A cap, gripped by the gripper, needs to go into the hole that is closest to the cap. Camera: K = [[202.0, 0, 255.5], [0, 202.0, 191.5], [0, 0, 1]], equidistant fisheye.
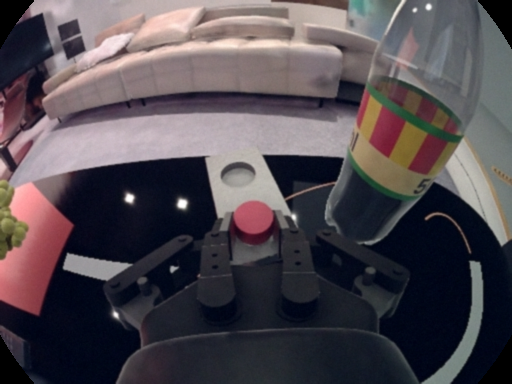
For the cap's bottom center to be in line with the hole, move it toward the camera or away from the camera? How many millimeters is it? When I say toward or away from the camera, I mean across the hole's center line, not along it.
Away, 5.9 mm

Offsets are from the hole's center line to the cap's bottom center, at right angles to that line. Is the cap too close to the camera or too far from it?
Too close
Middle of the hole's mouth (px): (257, 227)
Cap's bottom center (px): (254, 227)
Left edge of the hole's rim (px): (235, 228)
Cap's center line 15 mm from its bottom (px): (253, 217)
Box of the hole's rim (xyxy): [235, 209, 278, 247]
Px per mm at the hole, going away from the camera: 1.1
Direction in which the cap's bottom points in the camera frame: [0.01, 0.61, 0.79]
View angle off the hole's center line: 29°
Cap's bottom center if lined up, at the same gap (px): (256, 220)
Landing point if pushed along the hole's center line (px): (254, 233)
